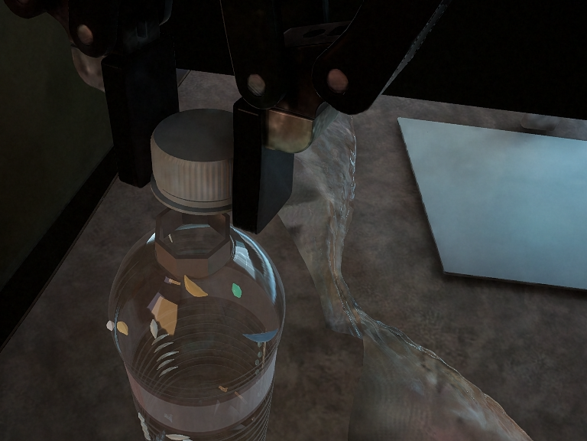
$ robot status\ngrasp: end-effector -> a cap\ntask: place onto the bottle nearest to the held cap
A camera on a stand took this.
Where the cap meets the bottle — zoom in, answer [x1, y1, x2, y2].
[110, 120, 300, 310]
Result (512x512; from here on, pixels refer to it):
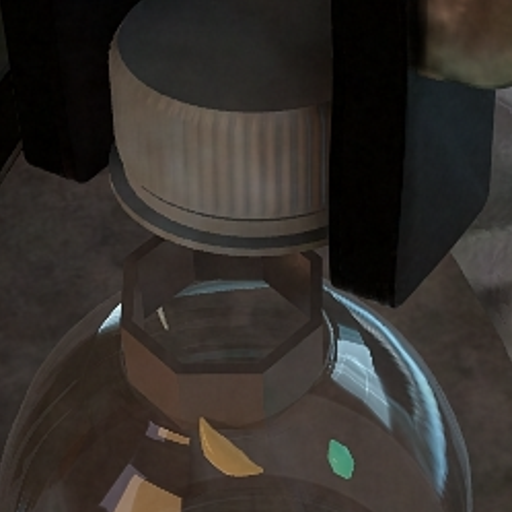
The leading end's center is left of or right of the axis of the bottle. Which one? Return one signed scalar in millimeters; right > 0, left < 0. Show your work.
Leading end at (260, 166), bottle at (222, 290)
Gap along the axis ≈ 24.5 mm
Pushed straight on, it lands at (265, 302)
Its miss has a component of 41.6 px right
Scale that way ≈ 8.8 px/mm
Offset = 41.6 / 8.8 = 4.7 mm
Answer: 4.7
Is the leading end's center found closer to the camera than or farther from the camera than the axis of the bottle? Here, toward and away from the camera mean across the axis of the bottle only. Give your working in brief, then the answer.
Leading end at (260, 166), bottle at (222, 290)
Gap along the axis ≈ 24.5 mm
Pushed straight on, it lands at (265, 302)
Its miss has a component of 14.6 px closer to the camera
Scale that way ≈ 7.13 px/mm
Offset = 14.6 / 7.13 = 2.0 mm
Answer: closer
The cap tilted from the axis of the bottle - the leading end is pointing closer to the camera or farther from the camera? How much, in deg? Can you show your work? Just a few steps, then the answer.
If it were straight, the cap would be seen about 40° from end-on
It's seen about 54° from end-on
Its top leans 54 - 40 = 14° farther from the camera, so its leading end points closer to the camera
Answer: 14 degrees closer
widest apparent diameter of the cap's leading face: 298 px
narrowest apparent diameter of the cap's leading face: 173 px
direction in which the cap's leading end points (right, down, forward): [-0.06, 0.78, 0.63]
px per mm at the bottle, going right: 8.8
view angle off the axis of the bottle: 36 degrees
